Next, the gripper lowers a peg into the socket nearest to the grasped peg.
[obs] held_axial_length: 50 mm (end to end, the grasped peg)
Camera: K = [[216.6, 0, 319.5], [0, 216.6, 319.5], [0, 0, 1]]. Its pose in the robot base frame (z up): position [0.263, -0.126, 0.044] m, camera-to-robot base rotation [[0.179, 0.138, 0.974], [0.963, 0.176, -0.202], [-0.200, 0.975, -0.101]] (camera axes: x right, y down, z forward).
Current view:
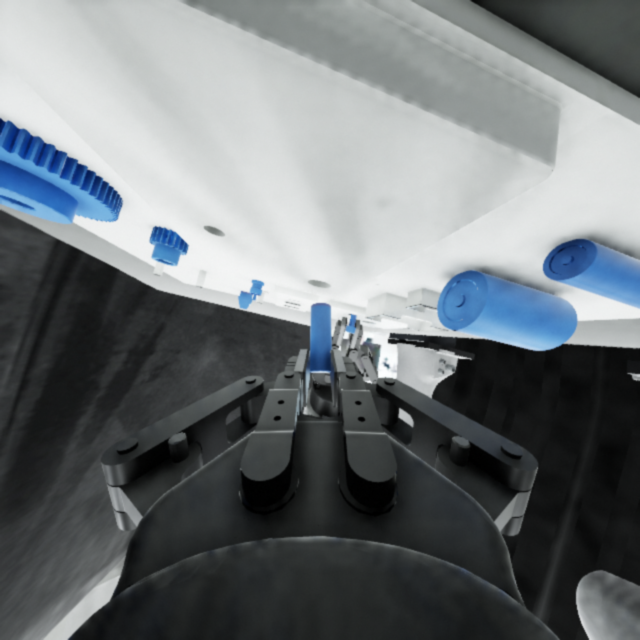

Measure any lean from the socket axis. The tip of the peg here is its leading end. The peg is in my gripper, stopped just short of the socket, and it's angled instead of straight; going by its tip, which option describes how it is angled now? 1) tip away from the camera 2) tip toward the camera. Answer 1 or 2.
1
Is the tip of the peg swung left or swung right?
It's swung left.
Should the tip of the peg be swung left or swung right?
It should be swung right.
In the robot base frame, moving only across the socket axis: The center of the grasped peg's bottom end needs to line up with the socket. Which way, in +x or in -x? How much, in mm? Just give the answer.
18 mm -x
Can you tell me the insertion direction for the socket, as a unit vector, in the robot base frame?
[0.00, 0.00, -1.00]
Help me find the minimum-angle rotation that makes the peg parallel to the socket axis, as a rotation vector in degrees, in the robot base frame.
[13, 9, 0]
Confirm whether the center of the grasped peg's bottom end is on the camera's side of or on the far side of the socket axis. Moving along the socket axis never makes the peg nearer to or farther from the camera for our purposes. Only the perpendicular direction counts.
Far side
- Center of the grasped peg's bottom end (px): [320, 306]
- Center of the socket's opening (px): [319, 284]
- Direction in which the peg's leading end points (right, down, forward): [0.00, -0.95, 0.30]
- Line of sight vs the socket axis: 75°
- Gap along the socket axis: 12 mm
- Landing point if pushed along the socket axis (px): [323, 291]
